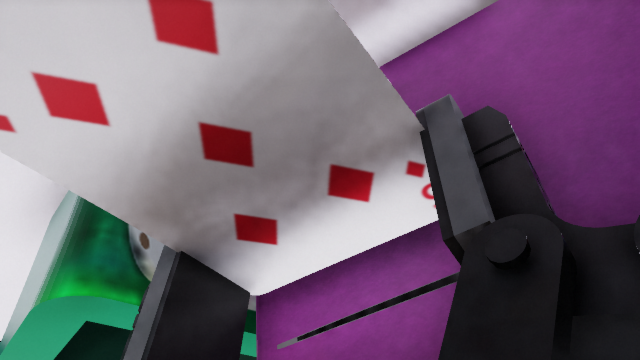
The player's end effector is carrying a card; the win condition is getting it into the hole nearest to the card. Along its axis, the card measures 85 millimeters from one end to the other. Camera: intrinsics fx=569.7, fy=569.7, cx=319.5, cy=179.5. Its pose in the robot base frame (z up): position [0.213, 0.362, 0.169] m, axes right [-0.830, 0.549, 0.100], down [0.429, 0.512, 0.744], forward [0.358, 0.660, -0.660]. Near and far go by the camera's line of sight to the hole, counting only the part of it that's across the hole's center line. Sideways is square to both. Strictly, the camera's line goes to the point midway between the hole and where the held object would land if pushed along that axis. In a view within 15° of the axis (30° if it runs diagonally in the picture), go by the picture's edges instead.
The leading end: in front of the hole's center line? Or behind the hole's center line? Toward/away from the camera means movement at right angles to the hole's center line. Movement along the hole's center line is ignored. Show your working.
Leading end at (357, 253), hole at (406, 296)
Gap along the axis ≈ 8.5 mm
Pushed straight in, it lands at (376, 269)
Its miss has a component of 40.5 px away from the viewer
Scale that way ≈ 3.73 px/mm
Offset = 40.5 / 3.73 = 10.9 mm
=> behind
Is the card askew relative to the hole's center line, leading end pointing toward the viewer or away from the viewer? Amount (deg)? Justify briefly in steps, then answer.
Leading end at (357, 253)
50 mm back along its center line: (197, 122)
If it were straight, that would be at (197, 119)
The difference has a component of 2.4 px toward the viewer
At about 3.09 px/mm, that's 2.4 / 3.09 = 0.8 mm
Its rear end leans asin(0.8 / 50) = 1° that way, so its leading end points away from the viewer
=> away, 1 degree
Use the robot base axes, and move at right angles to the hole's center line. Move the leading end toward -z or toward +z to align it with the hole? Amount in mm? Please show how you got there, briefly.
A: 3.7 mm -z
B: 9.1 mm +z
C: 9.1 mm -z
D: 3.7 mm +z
Move toward the bottom of the picture ≈ 0.1 mm, along [0.84, 0.00, 0.54]
Move away from the viewer ≈ -10.8 mm, along [0.54, 0.00, -0.84]
z: 0.1 × 0.54 + -10.8 × -0.84 = 9.1 mm
=> B
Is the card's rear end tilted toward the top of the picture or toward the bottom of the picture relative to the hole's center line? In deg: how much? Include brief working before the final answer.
Leading end at (357, 253)
50 mm back along its center line: (197, 122)
If it were straight, that would be at (197, 119)
The difference has a component of 2.5 px toward the bottom of the picture
At about 6.33 px/mm, that's 2.5 / 6.33 = 0.4 mm
Its rear end leans asin(0.4 / 50) = 0° that way
=> 0 degrees
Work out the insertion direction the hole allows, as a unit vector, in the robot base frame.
[0.00, 1.00, 0.00]
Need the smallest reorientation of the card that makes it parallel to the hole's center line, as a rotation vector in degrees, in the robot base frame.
[1, 0, 0]
